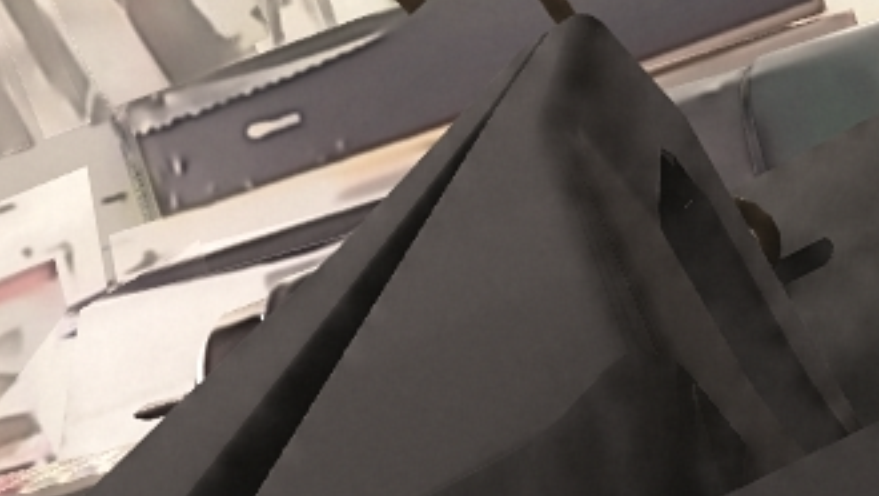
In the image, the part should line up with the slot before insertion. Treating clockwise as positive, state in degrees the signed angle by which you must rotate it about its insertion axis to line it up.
+17°

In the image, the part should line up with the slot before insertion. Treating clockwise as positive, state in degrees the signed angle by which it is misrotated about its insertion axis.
-17°

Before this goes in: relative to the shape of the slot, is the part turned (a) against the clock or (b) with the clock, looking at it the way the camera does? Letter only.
a

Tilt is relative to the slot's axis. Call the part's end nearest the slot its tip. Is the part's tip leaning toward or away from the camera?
It's leaning toward the camera.

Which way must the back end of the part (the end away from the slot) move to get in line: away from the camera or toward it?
Toward it

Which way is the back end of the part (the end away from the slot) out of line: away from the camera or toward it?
Away from the camera

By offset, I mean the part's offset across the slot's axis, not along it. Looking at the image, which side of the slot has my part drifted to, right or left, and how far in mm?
Left, 2.1 mm

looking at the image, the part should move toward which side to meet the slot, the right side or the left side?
the right side

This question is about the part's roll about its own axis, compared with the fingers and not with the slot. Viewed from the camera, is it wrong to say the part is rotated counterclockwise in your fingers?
No

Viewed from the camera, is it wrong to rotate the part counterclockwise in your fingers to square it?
Yes
